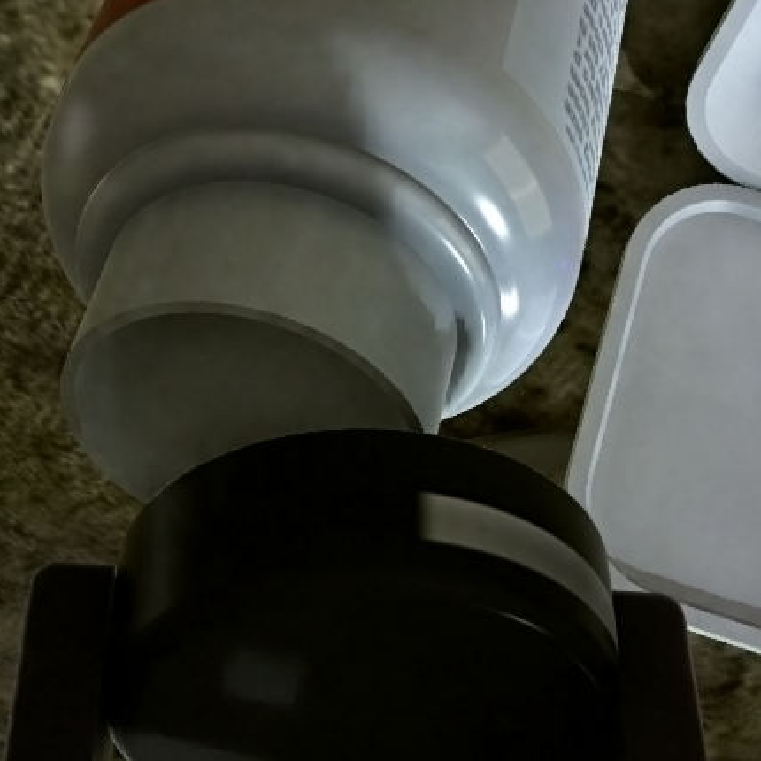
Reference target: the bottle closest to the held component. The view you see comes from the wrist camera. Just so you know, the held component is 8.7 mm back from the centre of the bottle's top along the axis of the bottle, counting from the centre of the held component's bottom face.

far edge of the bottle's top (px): (220, 536)
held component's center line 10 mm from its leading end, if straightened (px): (337, 683)
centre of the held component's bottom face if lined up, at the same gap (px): (216, 516)
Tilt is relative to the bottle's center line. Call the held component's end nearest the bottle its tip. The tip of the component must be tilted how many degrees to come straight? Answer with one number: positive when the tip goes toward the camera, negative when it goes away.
+3°
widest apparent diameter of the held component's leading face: 489 px
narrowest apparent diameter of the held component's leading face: 280 px
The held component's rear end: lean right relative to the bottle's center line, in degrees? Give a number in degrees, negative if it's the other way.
+11
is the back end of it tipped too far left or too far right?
right
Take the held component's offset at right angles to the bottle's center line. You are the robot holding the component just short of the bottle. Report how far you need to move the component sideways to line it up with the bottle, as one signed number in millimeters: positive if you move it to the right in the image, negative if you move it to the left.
-12.8 mm
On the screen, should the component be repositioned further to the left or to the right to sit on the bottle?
It should be repositioned further to the left.
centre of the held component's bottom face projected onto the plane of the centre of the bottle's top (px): (383, 496)
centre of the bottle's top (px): (242, 433)
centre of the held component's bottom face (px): (362, 579)
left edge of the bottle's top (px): (58, 382)
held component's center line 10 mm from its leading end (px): (362, 685)
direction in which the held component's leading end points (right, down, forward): [0.00, -0.78, 0.63]
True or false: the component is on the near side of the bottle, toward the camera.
False
